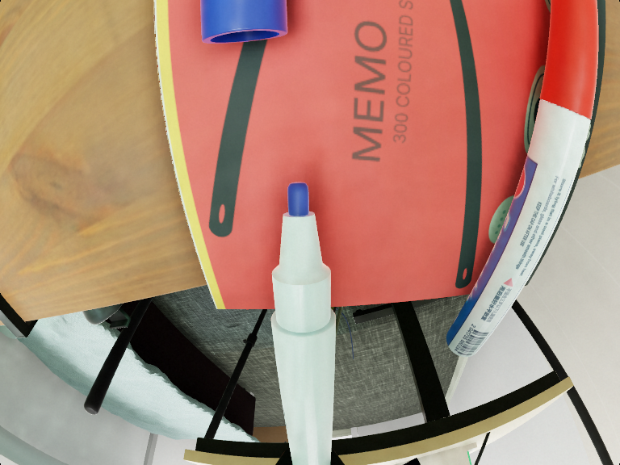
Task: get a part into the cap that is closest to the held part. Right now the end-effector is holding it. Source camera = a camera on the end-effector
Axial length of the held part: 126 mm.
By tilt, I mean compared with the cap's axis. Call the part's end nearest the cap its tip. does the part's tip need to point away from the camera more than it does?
no

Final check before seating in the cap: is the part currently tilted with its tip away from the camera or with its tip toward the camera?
It is tilted with its tip 18° away from the camera.

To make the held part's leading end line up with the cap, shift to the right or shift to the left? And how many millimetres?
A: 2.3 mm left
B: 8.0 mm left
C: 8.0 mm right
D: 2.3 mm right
B

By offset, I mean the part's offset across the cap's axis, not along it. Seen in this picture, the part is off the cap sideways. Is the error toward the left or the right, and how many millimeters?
Toward the right, 8.0 mm

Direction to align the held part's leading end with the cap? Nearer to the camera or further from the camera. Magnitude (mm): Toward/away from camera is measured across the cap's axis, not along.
5.1 mm further

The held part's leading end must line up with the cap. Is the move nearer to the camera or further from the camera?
further

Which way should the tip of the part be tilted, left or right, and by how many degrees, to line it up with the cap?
Left, 2 degrees

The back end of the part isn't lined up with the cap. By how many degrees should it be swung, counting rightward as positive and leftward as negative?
+2°
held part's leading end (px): (297, 182)
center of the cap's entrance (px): (244, 36)
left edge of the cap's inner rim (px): (210, 41)
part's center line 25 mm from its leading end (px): (302, 301)
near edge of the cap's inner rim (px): (241, 31)
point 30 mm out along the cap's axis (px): (257, 187)
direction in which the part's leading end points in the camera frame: [-0.03, -0.96, -0.28]
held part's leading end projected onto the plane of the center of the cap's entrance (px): (292, 29)
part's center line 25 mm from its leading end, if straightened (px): (302, 280)
